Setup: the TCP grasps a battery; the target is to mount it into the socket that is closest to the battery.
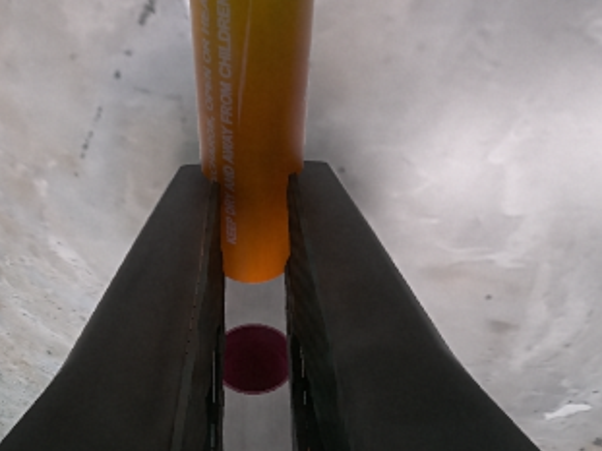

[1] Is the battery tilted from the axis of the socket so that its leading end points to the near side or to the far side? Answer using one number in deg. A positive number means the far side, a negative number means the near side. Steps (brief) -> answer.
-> If it were straight, the battery would be seen about 41° from end-on
It's seen about 37° from end-on
Its back end leans 41 - 37 = 4° to the near side, so its leading end points to the far side
Final answer: 4

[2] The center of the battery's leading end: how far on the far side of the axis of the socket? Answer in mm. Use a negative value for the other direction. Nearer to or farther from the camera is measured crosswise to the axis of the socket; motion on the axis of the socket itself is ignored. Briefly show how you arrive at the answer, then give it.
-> Leading end at (252, 255), socket at (253, 357)
Gap along the axis ≈ 26.0 mm
Pushed straight in, it lands at (254, 371)
Its miss has a component of 13.1 px to the near side
Scale that way ≈ 5.68 px/mm
Offset = 13.1 / 5.68 = 2.3 mm
Final answer: -2.3

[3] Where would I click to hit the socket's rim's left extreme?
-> (213, 358)

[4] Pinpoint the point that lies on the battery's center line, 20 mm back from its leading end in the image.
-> (251, 131)

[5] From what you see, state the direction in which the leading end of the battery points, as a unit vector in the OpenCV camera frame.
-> [-0.01, 0.72, 0.69]

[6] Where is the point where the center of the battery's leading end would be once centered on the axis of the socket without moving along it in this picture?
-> (251, 241)
